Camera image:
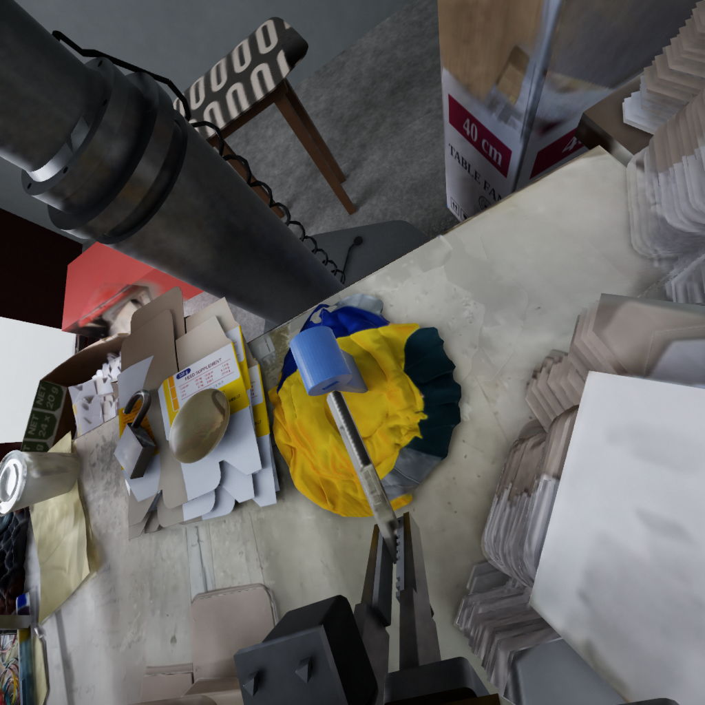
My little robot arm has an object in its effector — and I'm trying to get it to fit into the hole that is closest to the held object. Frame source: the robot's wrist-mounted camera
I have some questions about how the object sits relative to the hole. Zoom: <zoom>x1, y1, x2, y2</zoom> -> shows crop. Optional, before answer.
<zoom>270, 360, 370, 460</zoom>
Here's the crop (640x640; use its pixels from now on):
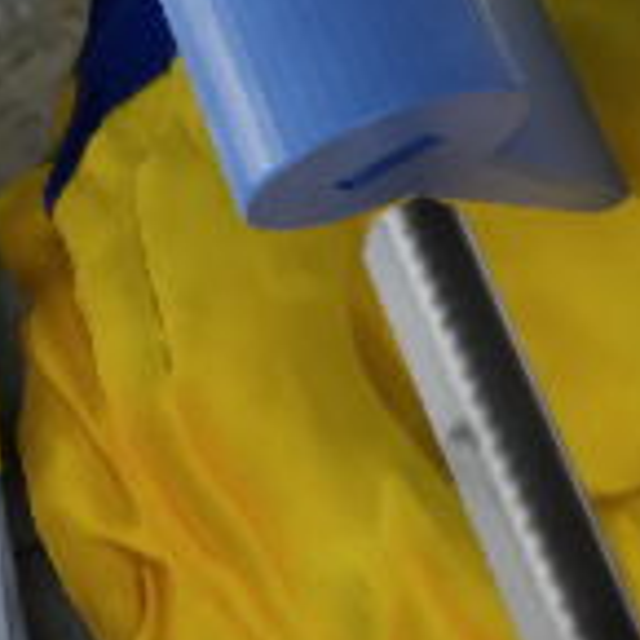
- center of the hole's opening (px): (389, 163)
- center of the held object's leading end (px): (403, 208)
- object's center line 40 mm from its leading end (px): (566, 595)
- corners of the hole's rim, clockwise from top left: (330, 187), (426, 134), (446, 139), (353, 191)
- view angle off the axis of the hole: 74°
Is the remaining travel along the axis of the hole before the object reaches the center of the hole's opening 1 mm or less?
no
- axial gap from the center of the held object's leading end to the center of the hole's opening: 2.8 mm
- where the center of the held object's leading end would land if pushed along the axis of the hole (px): (393, 183)
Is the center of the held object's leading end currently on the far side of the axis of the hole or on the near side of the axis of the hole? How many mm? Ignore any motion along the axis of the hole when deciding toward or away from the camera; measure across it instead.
far side, 7.5 mm
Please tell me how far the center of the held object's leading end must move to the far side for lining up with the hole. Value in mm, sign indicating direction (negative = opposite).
-7.5
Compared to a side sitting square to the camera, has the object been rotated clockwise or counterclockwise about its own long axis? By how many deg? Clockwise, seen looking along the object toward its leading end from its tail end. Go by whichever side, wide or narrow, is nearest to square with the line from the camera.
counterclockwise, 23°
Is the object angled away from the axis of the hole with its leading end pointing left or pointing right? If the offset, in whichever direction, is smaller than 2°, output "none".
none
